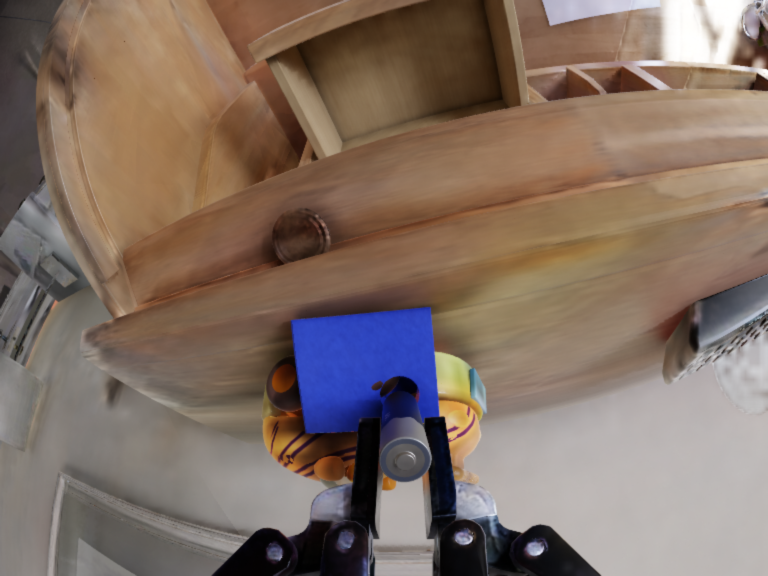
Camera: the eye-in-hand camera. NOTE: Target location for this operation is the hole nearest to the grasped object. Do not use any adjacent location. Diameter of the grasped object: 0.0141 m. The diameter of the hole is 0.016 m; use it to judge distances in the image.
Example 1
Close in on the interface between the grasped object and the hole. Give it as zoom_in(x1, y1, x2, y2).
zoom_in(340, 350, 480, 490)
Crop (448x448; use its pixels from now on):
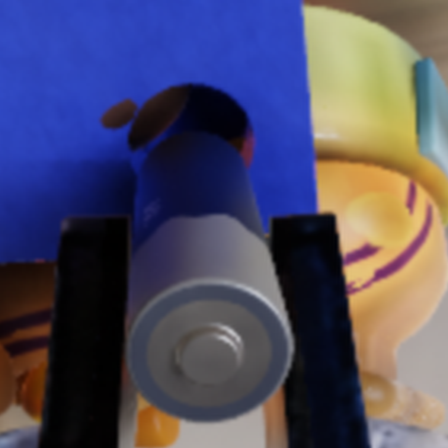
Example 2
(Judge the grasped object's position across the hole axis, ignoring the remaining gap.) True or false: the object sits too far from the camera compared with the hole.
True
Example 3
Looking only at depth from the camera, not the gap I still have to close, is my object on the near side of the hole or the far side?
It's on the far side.
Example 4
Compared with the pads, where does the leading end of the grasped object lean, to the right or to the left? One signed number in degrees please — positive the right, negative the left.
-1
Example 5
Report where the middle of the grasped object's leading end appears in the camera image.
(193, 183)
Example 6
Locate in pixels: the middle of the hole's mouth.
(191, 144)
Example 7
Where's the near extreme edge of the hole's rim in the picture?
(186, 83)
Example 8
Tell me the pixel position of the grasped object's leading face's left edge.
(137, 187)
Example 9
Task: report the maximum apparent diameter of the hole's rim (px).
127 px
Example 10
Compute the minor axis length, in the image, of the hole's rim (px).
119 px
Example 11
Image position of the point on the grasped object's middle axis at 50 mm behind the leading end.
(208, 358)
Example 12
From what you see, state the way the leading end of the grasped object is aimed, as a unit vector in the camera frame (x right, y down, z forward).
[0.02, 0.05, 1.00]
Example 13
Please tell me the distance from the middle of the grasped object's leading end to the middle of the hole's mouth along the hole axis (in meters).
0.0020 m
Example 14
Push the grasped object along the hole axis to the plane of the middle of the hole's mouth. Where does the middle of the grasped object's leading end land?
(192, 178)
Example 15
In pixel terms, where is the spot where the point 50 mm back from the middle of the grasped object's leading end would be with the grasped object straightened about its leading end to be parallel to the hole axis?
(205, 367)
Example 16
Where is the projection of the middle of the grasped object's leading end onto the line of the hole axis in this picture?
(191, 148)
